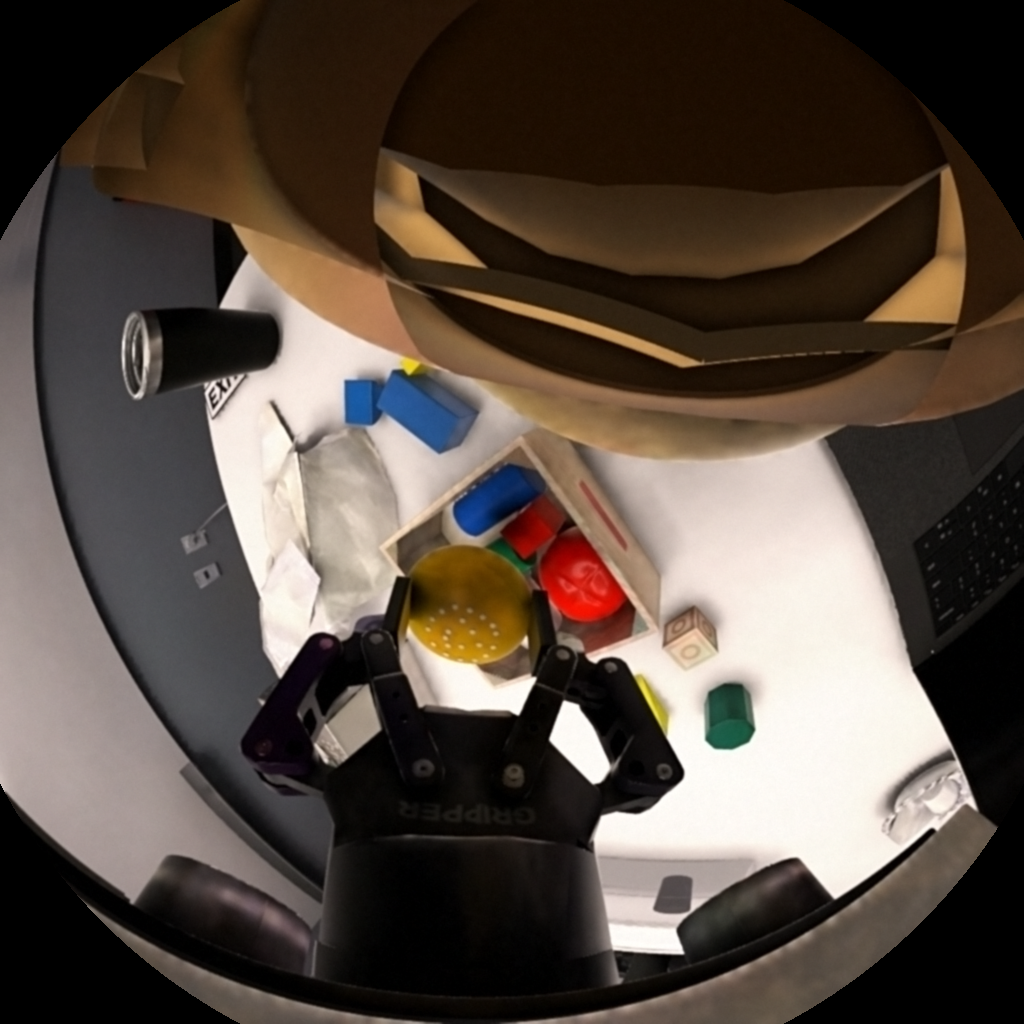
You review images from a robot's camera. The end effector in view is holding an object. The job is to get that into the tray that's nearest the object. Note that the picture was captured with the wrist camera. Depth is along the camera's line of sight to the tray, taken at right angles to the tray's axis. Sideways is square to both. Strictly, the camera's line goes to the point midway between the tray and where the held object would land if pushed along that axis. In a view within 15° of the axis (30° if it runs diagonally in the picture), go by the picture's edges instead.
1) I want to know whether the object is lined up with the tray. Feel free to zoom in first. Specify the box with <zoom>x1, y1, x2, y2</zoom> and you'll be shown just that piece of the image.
<zoom>260, 400, 770, 910</zoom>
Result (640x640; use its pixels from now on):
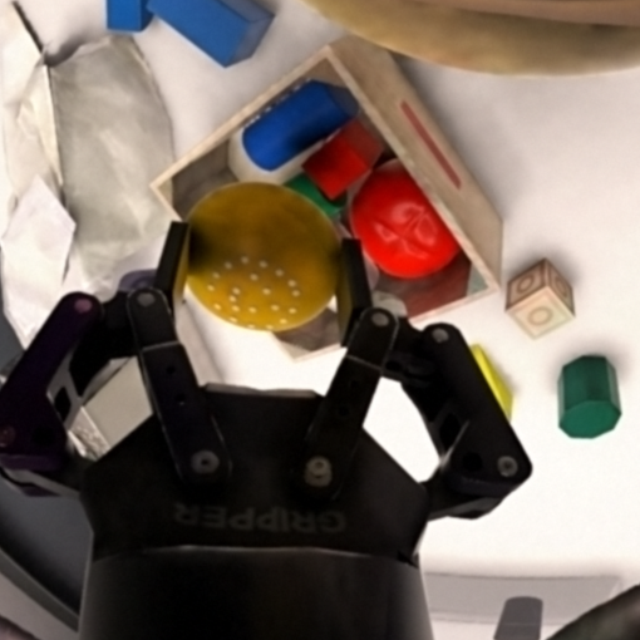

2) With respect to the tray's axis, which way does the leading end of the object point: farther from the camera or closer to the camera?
farther

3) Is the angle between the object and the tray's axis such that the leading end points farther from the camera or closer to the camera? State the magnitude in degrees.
farther, 9°

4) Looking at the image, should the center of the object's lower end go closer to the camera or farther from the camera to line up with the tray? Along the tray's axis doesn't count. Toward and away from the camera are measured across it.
farther

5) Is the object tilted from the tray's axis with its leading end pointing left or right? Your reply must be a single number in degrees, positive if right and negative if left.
-12

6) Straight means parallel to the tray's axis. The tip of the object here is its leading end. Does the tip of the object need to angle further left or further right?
Further right

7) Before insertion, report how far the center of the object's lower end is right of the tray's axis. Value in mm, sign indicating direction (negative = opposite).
-11.2

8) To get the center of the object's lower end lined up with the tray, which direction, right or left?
right
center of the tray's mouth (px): (308, 236)
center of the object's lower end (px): (261, 252)
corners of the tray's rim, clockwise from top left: (157, 187), (327, 54), (488, 287), (294, 359)
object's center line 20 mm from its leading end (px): (251, 281)
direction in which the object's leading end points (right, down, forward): [0.10, -0.34, 0.94]
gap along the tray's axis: 35.7 mm
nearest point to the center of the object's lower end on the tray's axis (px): (276, 279)
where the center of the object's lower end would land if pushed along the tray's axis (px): (295, 212)
